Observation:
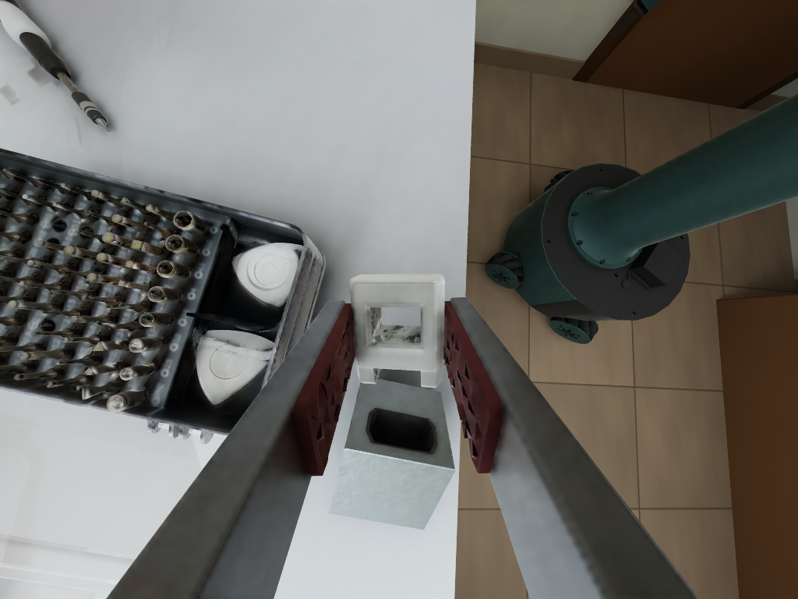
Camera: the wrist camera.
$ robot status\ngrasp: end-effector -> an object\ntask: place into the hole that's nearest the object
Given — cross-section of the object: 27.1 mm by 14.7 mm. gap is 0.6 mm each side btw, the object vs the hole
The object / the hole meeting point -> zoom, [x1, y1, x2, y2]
[160, 180, 560, 580]
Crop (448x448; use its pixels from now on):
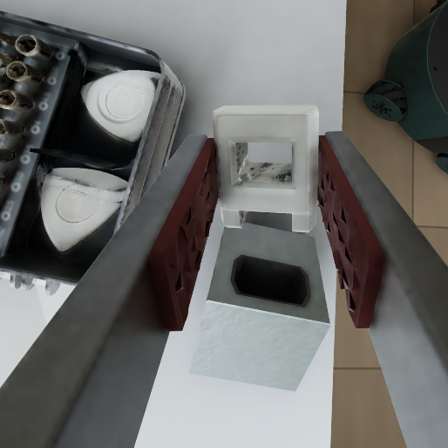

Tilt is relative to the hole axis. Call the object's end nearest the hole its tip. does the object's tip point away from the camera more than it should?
no

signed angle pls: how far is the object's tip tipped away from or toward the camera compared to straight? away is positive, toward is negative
-4.5°

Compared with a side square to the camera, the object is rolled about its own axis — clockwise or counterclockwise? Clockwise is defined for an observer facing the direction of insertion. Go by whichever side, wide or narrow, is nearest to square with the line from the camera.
Clockwise

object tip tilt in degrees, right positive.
17.5

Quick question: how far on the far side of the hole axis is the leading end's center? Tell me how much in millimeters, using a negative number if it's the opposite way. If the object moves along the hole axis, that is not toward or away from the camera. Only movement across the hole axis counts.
-14.7

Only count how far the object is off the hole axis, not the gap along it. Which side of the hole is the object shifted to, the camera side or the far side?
The camera side, 14.7 mm.

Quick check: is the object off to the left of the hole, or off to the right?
It's off to the left.

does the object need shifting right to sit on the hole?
yes

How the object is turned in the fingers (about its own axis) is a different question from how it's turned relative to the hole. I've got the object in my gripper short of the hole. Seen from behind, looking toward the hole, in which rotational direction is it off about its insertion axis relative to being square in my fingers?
Clockwise

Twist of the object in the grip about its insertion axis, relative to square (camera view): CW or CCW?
CW

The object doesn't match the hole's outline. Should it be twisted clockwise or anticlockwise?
anticlockwise

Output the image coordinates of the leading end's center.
x=268, y=222

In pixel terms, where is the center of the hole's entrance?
x=271, y=279

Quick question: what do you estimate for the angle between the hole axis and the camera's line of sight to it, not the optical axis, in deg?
41.0

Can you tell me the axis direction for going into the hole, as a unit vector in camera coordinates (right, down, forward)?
[-0.24, 0.89, 0.38]

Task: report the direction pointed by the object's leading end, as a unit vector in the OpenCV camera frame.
[0.03, 0.97, 0.25]

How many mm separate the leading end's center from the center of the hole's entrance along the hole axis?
37.5 mm

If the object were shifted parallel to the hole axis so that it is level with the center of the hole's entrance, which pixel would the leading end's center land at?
x=242, y=306

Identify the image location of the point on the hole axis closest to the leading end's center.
x=299, y=202
